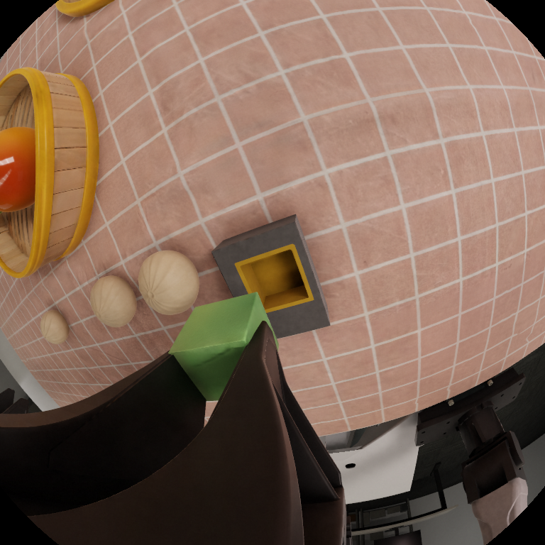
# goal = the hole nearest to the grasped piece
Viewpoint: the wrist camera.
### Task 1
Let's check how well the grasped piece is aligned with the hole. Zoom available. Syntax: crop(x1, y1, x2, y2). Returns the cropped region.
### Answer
crop(140, 170, 350, 380)
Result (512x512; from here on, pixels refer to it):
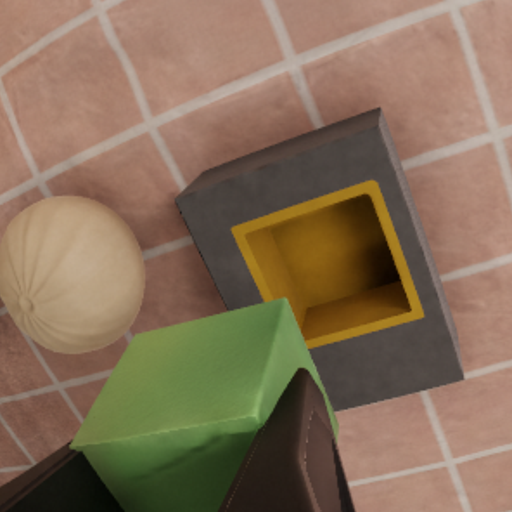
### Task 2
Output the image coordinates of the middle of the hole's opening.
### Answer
(329, 273)
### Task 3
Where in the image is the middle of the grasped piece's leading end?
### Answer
(238, 381)
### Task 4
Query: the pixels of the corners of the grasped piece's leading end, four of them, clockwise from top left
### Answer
(133, 333), (286, 295), (340, 424), (201, 449)
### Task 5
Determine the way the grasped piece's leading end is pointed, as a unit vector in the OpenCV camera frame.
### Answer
[0.04, -0.45, 0.89]
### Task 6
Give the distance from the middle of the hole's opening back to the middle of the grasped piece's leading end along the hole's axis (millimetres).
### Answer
43.3 mm
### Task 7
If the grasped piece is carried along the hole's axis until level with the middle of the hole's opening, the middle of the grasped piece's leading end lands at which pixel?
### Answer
(276, 287)
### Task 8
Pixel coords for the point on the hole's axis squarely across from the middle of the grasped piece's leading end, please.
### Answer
(306, 367)
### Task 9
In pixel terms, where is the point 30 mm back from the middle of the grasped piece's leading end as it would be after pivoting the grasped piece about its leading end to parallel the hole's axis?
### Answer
(198, 484)
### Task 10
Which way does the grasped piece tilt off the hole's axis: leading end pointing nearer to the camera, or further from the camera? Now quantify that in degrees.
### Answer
Nearer, 1°
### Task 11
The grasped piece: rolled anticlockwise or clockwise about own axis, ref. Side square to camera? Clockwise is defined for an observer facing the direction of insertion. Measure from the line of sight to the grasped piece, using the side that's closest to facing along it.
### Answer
Anticlockwise
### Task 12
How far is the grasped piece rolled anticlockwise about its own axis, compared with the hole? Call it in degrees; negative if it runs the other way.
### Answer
-4
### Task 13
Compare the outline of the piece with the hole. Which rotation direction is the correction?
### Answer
Counterclockwise
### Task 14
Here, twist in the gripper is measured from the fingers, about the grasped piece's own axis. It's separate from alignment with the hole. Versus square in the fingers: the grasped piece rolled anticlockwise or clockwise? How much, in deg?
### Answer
Anticlockwise, 2°
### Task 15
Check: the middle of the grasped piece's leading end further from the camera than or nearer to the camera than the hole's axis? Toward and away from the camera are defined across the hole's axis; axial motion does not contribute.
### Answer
Further
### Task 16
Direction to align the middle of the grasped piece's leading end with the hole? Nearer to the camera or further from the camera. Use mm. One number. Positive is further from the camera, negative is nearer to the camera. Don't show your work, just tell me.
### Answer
-9.0
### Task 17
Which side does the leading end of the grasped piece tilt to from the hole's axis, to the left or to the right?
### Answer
Left
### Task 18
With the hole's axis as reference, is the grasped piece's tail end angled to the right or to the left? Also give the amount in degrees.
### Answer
Right, 5°
